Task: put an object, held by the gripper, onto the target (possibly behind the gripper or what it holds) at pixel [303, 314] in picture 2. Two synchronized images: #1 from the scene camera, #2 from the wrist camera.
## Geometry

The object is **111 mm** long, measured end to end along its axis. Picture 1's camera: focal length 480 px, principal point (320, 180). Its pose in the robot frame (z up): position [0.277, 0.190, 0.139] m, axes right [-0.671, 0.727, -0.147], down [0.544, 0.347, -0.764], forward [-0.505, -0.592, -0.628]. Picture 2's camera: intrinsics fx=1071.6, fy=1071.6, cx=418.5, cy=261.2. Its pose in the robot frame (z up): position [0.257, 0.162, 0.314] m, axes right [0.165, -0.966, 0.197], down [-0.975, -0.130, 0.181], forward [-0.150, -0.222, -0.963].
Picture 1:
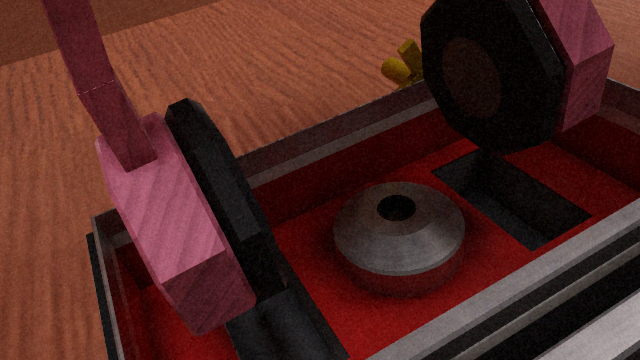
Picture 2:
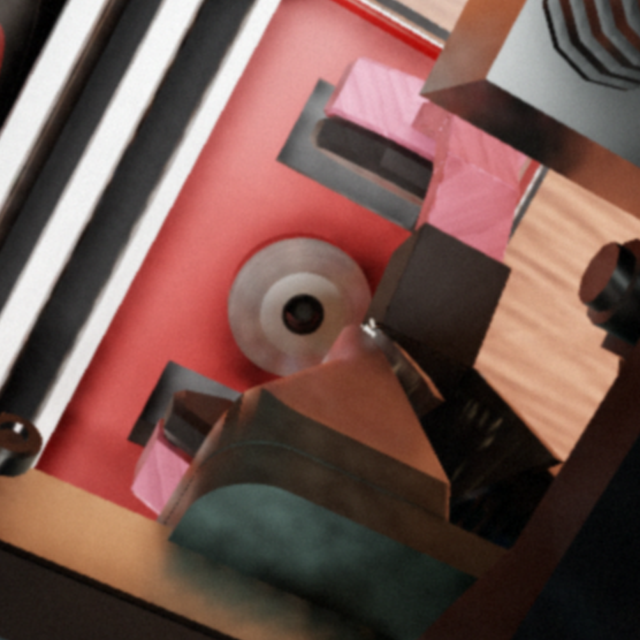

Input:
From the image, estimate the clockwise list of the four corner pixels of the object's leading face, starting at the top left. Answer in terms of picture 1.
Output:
(177, 267), (501, 98), (556, 129), (201, 329)
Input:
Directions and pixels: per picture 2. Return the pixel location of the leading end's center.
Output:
(318, 298)
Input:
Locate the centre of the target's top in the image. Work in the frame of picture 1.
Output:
(396, 207)
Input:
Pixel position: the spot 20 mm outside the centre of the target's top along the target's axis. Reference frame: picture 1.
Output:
(392, 151)
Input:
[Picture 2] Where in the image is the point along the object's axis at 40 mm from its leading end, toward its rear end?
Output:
(338, 324)
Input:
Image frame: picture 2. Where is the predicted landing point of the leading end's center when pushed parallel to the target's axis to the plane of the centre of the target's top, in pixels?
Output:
(315, 292)
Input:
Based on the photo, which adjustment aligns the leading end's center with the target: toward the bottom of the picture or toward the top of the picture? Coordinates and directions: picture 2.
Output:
down
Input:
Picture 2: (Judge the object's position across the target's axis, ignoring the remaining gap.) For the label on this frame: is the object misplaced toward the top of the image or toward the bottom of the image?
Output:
Top
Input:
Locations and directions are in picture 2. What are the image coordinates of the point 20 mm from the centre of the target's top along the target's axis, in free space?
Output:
(311, 333)
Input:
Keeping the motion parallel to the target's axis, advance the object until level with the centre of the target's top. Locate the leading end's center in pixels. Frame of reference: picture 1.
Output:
(376, 217)
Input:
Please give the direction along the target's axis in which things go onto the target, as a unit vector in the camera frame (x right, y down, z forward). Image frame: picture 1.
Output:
[0.15, 0.76, 0.63]
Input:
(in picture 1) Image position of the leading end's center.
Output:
(374, 196)
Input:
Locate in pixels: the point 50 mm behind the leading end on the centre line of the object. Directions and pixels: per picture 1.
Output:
(345, 22)
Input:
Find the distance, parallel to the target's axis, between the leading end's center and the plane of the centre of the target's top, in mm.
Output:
8.1 mm
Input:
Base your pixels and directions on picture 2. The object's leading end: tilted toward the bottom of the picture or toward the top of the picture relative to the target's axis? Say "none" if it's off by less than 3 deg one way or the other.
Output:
down
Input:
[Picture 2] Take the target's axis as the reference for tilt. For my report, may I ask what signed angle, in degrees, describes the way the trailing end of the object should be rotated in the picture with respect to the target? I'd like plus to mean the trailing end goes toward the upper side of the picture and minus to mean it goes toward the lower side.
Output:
-4°
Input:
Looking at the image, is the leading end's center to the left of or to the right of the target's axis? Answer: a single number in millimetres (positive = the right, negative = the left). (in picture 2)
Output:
+3.3
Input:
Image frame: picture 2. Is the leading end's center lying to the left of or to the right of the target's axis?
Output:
right
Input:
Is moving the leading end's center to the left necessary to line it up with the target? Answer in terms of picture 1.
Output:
no
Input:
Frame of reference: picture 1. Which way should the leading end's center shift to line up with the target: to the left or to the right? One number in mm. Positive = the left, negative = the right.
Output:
-5.8
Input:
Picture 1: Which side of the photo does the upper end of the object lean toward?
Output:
The left.
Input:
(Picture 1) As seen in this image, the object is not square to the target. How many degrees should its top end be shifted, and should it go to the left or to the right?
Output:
2 degrees, to the right
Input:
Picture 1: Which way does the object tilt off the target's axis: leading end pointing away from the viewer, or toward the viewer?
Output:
away
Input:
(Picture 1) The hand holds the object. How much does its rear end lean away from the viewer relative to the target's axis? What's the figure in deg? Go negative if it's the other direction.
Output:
-4
